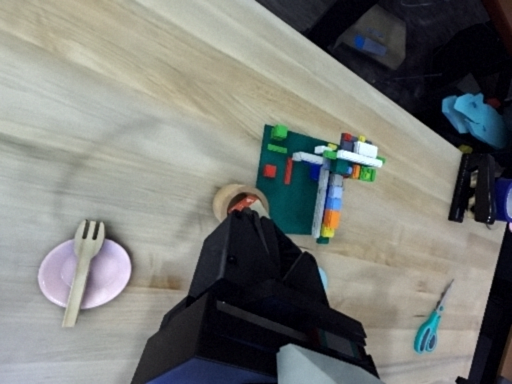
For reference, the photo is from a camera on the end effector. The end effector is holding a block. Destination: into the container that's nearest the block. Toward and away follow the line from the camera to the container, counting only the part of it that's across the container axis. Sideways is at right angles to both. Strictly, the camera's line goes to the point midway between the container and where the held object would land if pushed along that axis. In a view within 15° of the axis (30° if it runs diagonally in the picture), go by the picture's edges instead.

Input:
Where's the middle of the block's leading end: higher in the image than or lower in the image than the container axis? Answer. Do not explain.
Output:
lower
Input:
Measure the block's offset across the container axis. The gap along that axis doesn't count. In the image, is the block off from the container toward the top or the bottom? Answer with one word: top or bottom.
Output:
bottom
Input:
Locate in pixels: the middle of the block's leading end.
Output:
(245, 213)
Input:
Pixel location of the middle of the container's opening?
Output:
(246, 211)
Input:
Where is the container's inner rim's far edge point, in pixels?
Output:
(261, 220)
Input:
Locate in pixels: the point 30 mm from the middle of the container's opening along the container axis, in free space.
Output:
(255, 216)
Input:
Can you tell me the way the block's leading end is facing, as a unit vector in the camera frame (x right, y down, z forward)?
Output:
[-0.37, -0.08, 0.93]
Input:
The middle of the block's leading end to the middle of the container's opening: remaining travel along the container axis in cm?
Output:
Hard to tell at this size: probably 0.00 to 1.10 cm. A closer look would help.
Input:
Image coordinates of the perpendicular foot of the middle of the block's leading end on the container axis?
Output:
(246, 211)
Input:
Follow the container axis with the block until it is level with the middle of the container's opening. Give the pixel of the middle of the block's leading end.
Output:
(244, 213)
